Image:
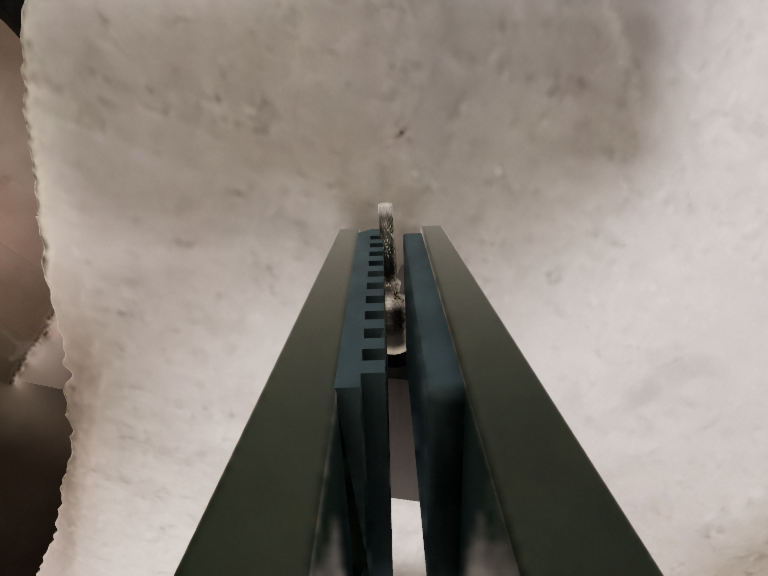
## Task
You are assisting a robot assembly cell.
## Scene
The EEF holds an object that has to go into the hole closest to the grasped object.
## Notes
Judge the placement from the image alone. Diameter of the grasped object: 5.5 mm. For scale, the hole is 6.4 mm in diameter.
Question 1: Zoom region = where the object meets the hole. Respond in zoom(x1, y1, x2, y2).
zoom(210, 180, 480, 450)
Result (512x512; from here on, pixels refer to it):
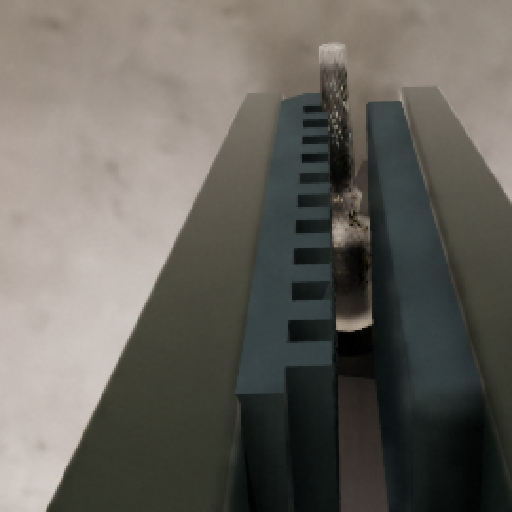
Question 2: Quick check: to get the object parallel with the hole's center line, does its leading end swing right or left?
left
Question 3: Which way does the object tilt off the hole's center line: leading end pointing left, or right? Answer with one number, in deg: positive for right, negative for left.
3
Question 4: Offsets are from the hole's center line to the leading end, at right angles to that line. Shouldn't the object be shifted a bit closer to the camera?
No
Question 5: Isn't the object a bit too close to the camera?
Yes
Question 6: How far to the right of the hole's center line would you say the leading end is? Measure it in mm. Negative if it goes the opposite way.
0.1
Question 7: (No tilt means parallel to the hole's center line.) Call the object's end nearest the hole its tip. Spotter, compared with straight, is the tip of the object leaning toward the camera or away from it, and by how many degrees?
Away from the camera, 5°
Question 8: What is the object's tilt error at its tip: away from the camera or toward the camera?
The tip is off by 5° away from the camera.
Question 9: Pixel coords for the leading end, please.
(349, 321)
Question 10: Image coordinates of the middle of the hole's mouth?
(348, 339)
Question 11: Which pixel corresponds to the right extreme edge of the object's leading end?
(378, 319)
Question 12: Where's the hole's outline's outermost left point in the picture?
(315, 339)
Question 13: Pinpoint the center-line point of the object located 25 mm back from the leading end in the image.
(333, 66)
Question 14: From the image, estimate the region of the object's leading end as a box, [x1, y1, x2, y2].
[319, 304, 378, 338]
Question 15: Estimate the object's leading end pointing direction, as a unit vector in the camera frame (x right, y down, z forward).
[0.06, 0.89, 0.45]
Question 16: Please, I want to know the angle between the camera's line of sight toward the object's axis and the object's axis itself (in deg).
56°
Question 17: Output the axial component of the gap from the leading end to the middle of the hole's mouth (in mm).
3.6 mm
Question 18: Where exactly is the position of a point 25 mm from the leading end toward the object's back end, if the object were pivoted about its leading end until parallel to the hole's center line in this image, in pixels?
(348, 59)
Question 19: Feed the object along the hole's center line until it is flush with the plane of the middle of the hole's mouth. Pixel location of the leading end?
(349, 354)
